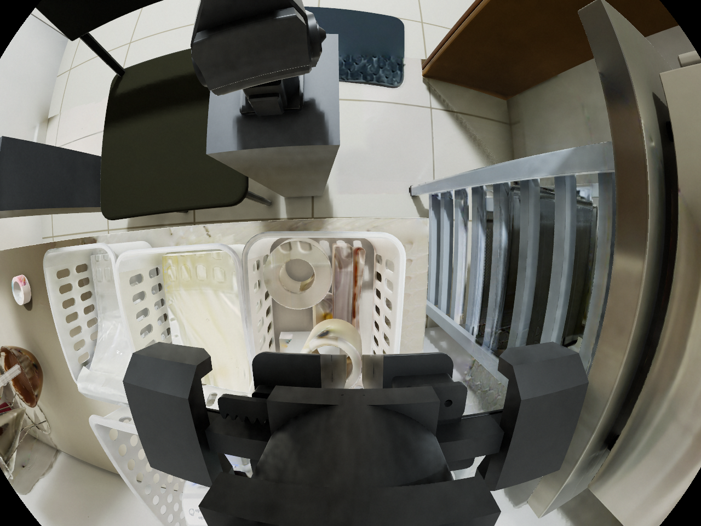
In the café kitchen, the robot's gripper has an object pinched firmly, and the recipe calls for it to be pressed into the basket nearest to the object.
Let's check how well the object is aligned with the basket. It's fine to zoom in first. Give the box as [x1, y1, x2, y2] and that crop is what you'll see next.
[170, 160, 470, 460]
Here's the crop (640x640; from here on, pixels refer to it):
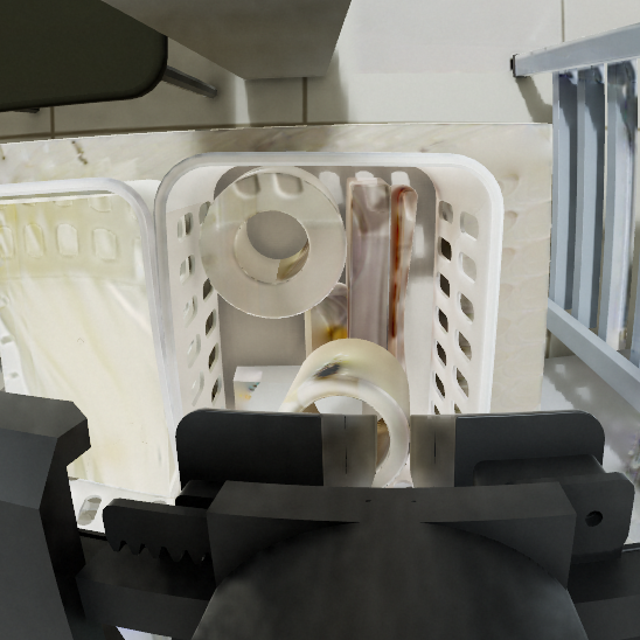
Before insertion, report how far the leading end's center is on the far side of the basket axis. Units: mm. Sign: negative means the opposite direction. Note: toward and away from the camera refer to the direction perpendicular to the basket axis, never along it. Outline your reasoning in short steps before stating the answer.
Leading end at [352, 392], basket at [331, 376]
Gap along the axis ≈ 10.8 mm
Pushed straight in, it lands at [350, 379]
Its miss has a component of 5.0 px away from the camera
Scale that way ≈ 2.46 px/mm
Offset = 5.0 / 2.46 = 2.0 mm
=> +2.0
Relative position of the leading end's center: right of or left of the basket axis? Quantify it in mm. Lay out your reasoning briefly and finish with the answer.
Leading end at [352, 392], basket at [331, 376]
Gap along the axis ≈ 10.8 mm
Pushed straight in, it lands at [350, 379]
Its miss has a component of 18.0 px right
Scale that way ≈ 2.74 px/mm
Offset = 18.0 / 2.74 = 6.6 mm
=> Right, 6.6 mm
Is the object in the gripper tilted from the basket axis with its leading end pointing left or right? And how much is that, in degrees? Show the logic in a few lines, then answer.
Leading end at [352, 392]
10 mm back along its center line: [349, 403]
If it were straight, that would be at [354, 405]
The difference has a component of 4.2 px left
At about 3.0 px/mm, that's 4.2 / 3.0 = 1.4 mm
Its back end leans asin(1.4 / 10) = 8° that way, so its leading end points right
=> Right, 8 degrees
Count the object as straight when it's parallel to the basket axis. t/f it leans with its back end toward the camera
true
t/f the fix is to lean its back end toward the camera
false
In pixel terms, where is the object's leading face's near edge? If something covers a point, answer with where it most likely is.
[346, 338]
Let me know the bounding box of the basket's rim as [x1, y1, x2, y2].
[162, 165, 496, 537]
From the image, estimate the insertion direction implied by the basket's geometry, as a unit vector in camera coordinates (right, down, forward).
[-0.12, -0.17, 0.98]
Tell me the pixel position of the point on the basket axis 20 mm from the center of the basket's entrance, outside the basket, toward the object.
[333, 401]
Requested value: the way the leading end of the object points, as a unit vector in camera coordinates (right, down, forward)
[0.03, -0.07, 1.00]
